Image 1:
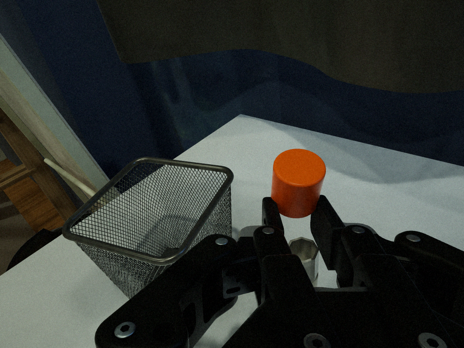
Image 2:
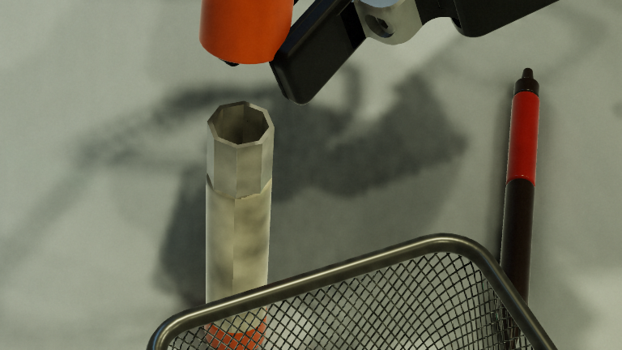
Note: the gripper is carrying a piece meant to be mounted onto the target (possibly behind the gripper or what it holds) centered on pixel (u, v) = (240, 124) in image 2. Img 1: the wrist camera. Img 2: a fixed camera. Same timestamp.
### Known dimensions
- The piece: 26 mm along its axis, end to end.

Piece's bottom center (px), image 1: (293, 200)
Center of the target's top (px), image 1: (302, 249)
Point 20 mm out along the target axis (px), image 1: (301, 225)
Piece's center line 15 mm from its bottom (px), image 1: (296, 181)
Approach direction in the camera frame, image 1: [0.15, 0.79, 0.59]
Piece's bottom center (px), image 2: (243, 41)
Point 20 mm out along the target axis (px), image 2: (242, 73)
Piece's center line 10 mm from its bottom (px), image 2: (246, 9)
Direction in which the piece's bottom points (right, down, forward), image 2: [-0.11, 0.81, 0.58]
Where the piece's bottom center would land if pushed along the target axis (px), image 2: (240, 136)
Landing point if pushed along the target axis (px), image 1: (295, 245)
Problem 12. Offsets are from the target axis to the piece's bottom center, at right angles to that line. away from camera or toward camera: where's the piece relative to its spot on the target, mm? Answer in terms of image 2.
toward camera, 4.8 mm
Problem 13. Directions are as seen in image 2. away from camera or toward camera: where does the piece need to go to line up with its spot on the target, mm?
away from camera, 4.8 mm
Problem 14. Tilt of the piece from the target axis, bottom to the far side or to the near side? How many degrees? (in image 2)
12.0 deg to the near side
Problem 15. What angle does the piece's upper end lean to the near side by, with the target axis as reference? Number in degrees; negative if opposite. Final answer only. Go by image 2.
-12.0
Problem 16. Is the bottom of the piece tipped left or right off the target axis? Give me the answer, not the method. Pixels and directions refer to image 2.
Left
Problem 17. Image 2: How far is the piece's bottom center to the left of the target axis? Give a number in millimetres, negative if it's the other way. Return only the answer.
-0.1
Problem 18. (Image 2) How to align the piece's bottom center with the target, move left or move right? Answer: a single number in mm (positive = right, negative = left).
-0.1
